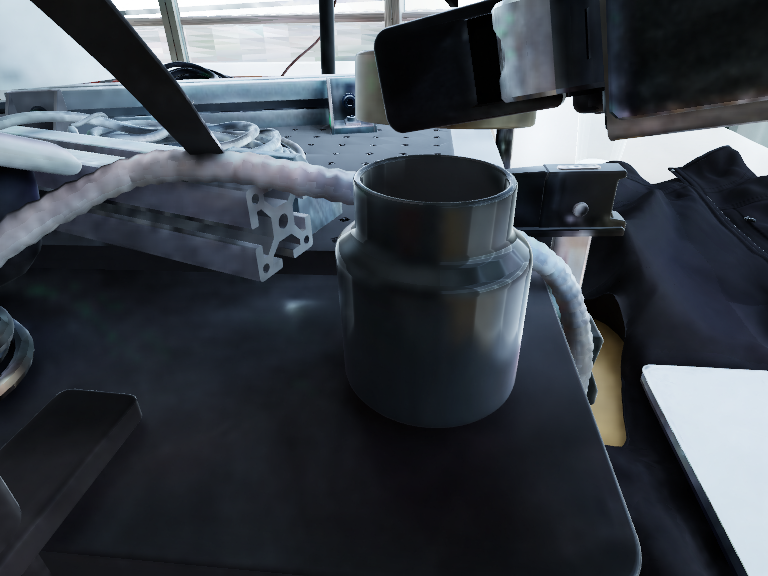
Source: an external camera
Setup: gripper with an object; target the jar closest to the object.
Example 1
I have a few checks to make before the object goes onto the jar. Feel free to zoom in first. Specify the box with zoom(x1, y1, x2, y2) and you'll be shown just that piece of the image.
zoom(270, 0, 560, 290)
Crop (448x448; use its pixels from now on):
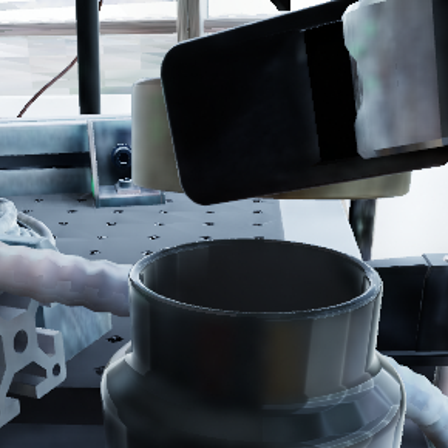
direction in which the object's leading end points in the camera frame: [-0.02, 0.92, 0.39]
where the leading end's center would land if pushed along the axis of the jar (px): (264, 261)
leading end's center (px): (266, 187)
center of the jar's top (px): (252, 269)
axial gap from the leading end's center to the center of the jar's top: 13 mm
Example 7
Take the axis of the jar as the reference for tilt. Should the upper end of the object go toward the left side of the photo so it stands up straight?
Yes
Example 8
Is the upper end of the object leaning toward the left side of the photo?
No
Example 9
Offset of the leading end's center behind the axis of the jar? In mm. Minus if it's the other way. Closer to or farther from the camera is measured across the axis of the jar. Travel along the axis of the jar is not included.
5
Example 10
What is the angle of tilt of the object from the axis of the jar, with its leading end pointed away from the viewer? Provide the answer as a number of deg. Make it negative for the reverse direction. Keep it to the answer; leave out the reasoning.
-8
